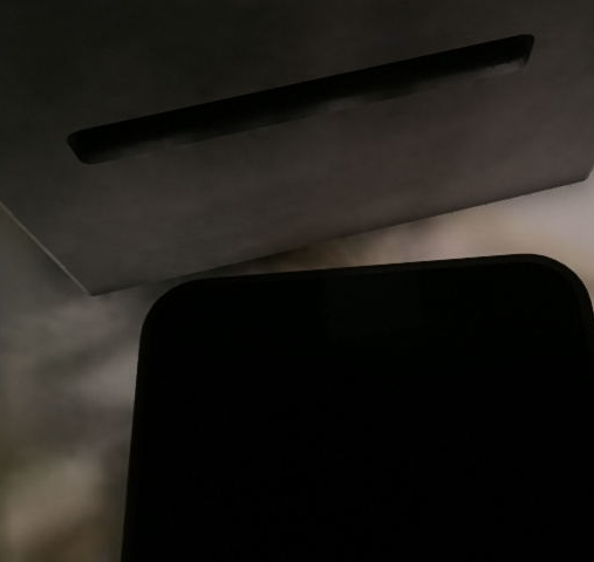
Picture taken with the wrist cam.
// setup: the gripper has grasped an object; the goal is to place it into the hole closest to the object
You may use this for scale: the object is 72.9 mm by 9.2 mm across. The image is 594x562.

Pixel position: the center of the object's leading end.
x=361, y=274
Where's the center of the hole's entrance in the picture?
x=308, y=99
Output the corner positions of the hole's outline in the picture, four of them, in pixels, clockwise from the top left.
x=61, y=134, x=537, y=31, x=525, y=69, x=83, y=166
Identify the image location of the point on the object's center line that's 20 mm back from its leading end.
x=368, y=385
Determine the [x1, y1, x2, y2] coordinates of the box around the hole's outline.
[61, 31, 537, 166]
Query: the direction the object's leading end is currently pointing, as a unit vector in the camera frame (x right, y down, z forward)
[-0.05, -0.88, 0.48]
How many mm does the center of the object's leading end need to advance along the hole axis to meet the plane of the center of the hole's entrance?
23.6 mm
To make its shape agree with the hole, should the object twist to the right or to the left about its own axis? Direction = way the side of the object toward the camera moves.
Right
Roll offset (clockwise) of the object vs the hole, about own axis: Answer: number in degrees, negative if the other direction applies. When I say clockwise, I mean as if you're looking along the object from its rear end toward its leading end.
-2
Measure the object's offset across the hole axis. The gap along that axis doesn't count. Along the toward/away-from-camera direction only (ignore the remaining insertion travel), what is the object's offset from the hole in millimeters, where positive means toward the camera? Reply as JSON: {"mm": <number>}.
{"mm": -19.2}
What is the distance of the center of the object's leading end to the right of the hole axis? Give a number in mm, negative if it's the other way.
+1.0
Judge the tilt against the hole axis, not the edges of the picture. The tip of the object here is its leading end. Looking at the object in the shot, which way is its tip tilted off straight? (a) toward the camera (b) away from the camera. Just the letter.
b
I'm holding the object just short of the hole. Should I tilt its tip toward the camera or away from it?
Toward the camera.
